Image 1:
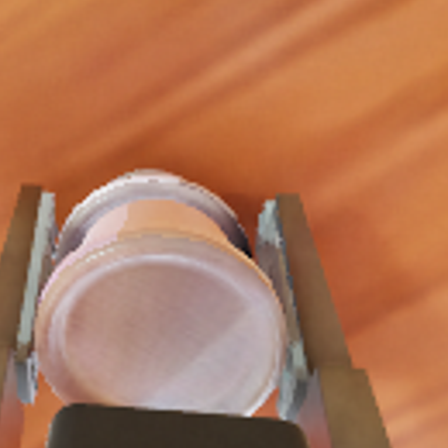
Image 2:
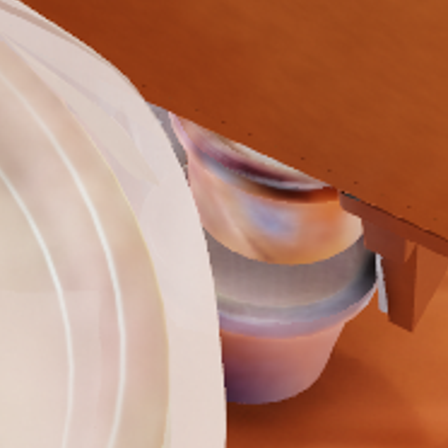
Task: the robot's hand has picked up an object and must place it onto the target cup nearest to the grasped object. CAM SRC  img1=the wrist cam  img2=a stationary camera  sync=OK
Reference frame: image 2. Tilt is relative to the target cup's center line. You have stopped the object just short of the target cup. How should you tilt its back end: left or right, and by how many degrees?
Right, 2°
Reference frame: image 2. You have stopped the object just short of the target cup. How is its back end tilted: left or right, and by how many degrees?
Left, 2°
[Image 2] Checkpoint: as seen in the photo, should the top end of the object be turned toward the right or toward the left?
right
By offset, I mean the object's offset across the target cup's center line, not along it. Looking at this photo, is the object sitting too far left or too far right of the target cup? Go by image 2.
It's sitting too far right.
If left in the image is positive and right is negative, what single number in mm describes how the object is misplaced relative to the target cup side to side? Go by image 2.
-1.8 mm
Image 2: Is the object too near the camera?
No
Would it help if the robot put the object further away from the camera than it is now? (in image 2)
No
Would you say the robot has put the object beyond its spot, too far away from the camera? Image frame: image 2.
Yes
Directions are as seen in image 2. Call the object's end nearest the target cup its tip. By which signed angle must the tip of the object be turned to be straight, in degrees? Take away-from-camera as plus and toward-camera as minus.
-5°
